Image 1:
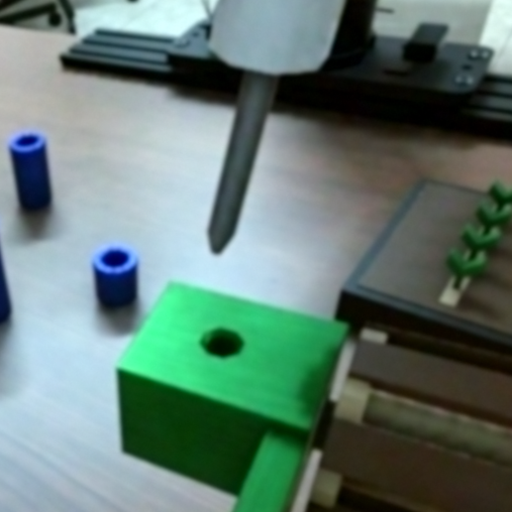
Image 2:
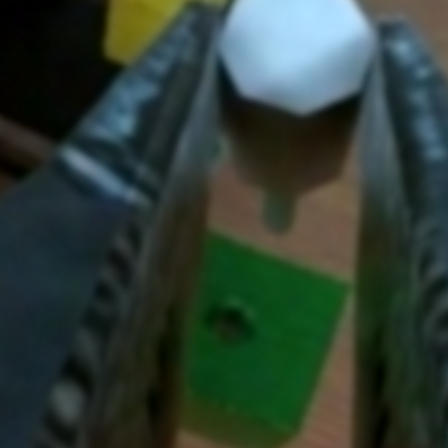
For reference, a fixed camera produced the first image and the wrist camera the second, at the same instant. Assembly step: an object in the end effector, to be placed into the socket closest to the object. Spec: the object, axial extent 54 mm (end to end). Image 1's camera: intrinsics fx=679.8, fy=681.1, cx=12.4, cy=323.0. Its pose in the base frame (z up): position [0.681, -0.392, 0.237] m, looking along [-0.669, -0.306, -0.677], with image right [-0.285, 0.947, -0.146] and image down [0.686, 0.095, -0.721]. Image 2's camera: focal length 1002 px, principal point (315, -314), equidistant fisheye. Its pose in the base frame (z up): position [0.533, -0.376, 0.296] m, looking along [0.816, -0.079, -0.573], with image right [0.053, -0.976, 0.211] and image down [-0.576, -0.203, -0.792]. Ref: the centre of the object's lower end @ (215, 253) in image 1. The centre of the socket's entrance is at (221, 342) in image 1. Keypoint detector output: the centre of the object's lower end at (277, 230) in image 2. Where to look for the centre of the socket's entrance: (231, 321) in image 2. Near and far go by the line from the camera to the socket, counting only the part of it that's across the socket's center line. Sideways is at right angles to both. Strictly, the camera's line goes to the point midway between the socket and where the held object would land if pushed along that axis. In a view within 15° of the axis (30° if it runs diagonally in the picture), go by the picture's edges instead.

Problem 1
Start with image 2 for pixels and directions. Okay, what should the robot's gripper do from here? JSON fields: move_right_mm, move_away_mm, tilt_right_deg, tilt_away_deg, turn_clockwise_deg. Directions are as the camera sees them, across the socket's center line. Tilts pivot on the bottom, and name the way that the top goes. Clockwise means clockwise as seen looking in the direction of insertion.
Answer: {"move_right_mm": 0.0, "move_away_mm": -6.2, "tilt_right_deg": 6, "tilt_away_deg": 7, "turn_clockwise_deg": 0}

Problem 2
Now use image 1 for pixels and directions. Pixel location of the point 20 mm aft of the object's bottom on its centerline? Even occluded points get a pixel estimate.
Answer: (245, 138)

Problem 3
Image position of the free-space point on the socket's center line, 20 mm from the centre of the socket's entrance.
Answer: (228, 261)

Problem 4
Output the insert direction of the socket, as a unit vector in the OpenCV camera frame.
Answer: [0.15, 0.72, 0.68]

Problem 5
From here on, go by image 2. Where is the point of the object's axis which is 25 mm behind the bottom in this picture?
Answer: (284, 162)

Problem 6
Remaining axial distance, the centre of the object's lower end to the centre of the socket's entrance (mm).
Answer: 26.2 mm

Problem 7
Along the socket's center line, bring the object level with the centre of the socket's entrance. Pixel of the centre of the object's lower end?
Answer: (247, 289)

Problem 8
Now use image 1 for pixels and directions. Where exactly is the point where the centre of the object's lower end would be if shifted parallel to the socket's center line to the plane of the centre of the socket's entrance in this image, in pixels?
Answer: (208, 363)
